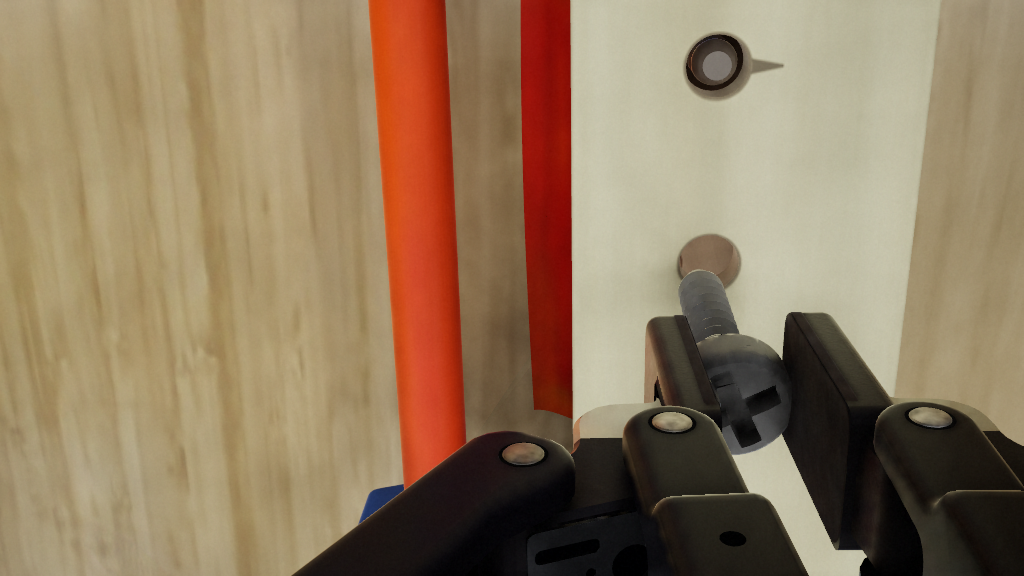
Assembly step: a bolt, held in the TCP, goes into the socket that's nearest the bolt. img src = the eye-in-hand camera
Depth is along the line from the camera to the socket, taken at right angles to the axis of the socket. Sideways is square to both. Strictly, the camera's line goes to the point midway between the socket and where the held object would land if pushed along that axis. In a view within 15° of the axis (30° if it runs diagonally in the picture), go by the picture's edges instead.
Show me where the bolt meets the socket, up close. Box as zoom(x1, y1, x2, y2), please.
zoom(600, 190, 790, 380)
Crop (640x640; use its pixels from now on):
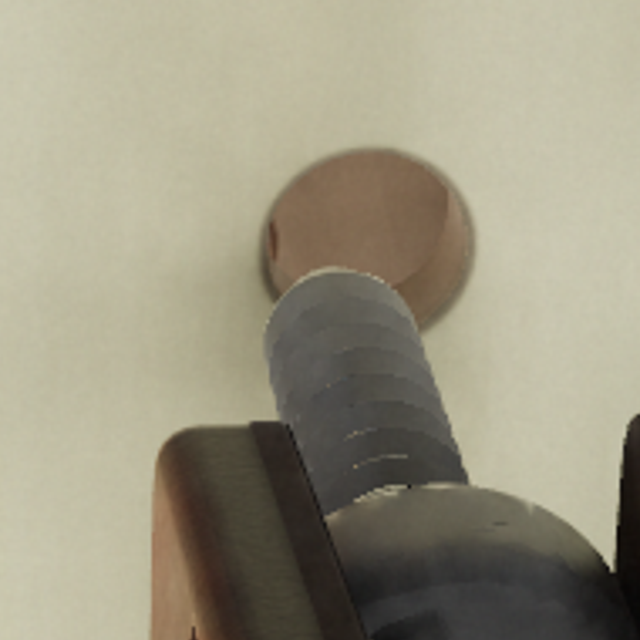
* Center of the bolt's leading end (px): (330, 309)
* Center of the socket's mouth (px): (367, 249)
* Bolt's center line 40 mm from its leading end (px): (426, 638)
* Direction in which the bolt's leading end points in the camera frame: [0.04, -0.42, 0.91]
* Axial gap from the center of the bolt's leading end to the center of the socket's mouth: 2 mm
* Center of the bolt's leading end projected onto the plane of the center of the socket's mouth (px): (326, 297)
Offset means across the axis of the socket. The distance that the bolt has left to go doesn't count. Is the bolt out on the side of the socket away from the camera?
Yes
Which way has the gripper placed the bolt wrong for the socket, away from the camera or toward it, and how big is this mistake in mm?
Away from the camera, 2 mm.
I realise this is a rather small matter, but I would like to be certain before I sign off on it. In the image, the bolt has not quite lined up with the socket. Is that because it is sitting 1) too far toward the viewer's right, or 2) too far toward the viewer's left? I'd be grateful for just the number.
2
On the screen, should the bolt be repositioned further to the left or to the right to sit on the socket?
It should be repositioned further to the right.
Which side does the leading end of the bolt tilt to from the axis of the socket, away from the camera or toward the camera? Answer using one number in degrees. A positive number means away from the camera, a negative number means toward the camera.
-4.0
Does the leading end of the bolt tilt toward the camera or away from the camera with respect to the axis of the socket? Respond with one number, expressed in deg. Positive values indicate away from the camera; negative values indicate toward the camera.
-4.0
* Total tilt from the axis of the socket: 4.0°
